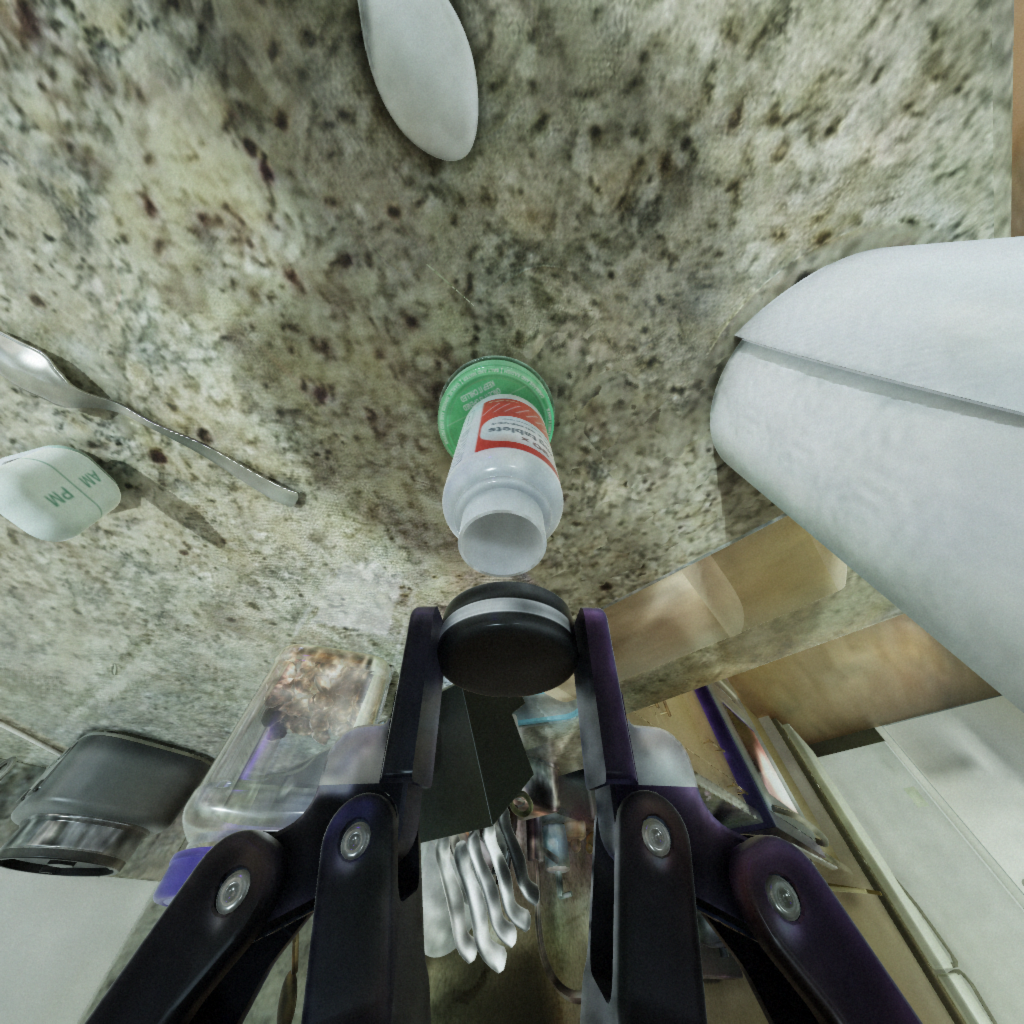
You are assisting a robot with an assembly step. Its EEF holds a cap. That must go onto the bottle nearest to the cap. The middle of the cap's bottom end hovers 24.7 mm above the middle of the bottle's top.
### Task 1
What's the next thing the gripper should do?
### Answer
Swing the cap's rear end 2 degrees toward the viewer, pivoting on its leading end. Move the cap 1.9 mm to the left and 9.9 mm toward the viewer. Then guide it straight on.
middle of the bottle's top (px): (502, 546)
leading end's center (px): (507, 622)
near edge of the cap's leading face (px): (508, 579)
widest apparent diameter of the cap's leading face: 129 px
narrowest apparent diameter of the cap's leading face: 75 px
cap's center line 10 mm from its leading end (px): (507, 652)
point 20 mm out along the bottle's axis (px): (501, 589)
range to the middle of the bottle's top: 11.8 cm
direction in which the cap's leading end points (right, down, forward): [0.00, -0.61, 0.79]
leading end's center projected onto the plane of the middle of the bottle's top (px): (507, 566)
